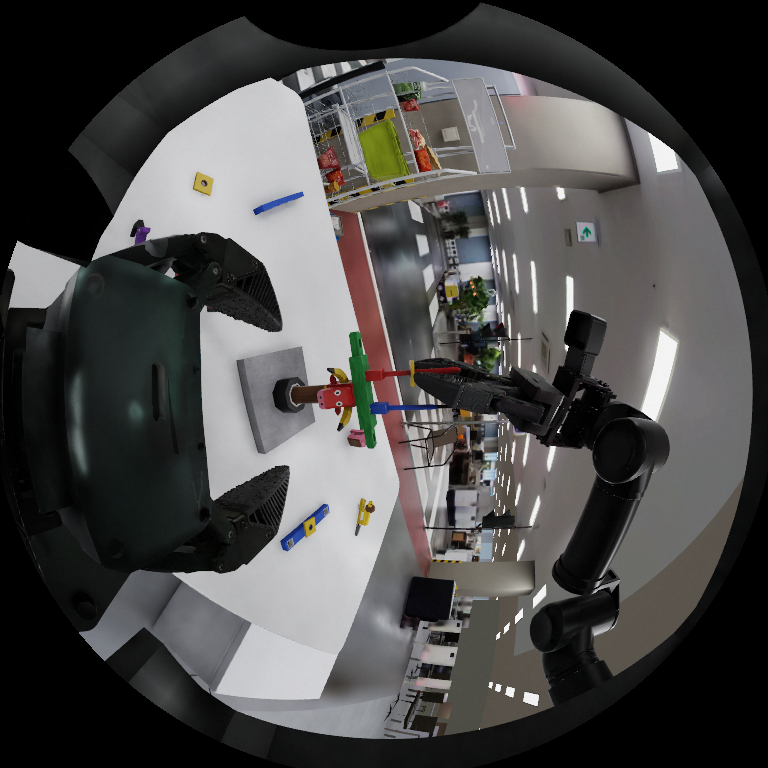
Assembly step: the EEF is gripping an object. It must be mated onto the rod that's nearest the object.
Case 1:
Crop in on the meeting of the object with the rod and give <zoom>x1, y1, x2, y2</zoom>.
<zoom>350, 320, 450, 420</zoom>
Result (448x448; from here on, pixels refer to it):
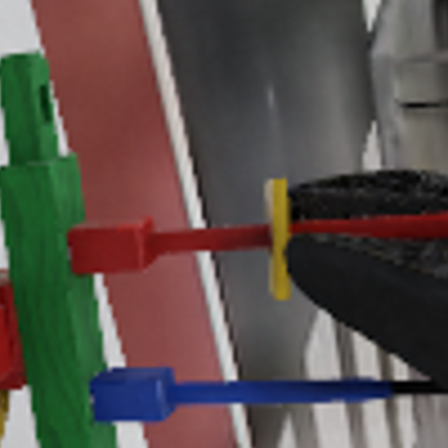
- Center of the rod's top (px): (149, 244)
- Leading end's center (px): (270, 238)
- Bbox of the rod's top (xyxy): [138, 215, 160, 273]
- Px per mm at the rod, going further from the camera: 1.4
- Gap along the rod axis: 32 mm
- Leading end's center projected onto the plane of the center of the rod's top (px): (147, 245)
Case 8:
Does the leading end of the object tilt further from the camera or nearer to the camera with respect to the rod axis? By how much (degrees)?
Nearer, 18 degrees
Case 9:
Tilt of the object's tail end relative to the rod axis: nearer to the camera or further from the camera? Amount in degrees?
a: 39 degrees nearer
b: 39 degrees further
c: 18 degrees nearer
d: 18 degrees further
d
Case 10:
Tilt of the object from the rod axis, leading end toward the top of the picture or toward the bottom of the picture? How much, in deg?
Up, 2 degrees
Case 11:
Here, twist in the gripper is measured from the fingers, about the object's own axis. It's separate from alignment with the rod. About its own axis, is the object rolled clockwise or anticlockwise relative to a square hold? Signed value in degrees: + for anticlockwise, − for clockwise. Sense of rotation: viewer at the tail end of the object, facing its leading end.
-19
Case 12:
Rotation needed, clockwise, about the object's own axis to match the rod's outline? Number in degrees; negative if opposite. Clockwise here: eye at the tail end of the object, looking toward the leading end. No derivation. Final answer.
-11
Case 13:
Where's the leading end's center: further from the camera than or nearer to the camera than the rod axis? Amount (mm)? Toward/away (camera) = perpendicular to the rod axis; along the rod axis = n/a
Can't tell exactly from this view: probably between 4 mm nearer and 10 mm further. I'd look again from closer, or from another side.
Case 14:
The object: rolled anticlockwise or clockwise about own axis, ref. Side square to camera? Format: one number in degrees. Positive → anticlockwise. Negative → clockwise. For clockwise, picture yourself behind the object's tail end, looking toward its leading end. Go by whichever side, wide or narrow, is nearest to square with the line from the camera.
+1
